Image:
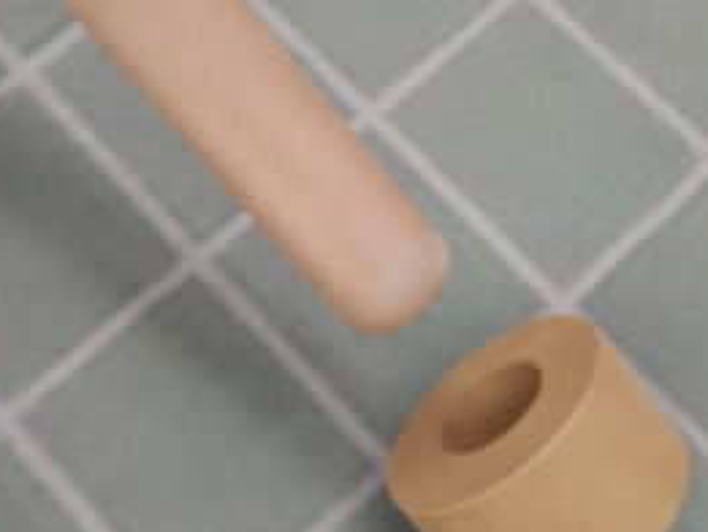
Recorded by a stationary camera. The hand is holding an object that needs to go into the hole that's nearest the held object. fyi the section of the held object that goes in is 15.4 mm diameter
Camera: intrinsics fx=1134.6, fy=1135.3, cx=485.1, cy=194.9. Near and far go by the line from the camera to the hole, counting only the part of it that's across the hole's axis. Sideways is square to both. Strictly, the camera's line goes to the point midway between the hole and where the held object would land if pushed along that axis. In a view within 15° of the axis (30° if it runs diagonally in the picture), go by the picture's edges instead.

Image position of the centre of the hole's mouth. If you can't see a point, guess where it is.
[490, 406]

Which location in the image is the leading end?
[413, 304]

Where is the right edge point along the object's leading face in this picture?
[456, 267]

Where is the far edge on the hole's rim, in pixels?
[473, 385]

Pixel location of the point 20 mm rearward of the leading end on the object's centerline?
[304, 177]

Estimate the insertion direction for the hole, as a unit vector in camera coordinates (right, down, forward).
[0.58, 0.75, 0.32]

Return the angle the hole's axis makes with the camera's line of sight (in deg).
63

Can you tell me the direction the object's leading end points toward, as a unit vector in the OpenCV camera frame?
[0.62, 0.75, 0.22]

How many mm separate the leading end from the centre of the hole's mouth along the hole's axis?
20 mm

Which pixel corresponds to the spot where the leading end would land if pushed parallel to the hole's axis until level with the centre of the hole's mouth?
[509, 418]

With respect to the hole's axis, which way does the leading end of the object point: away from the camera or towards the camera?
Towards

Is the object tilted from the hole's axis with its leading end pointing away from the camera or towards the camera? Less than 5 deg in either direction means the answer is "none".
Towards

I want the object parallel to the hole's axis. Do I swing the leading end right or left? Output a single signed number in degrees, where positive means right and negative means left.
-1

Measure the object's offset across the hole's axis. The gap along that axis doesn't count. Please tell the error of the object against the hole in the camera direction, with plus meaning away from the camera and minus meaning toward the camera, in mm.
-6 mm
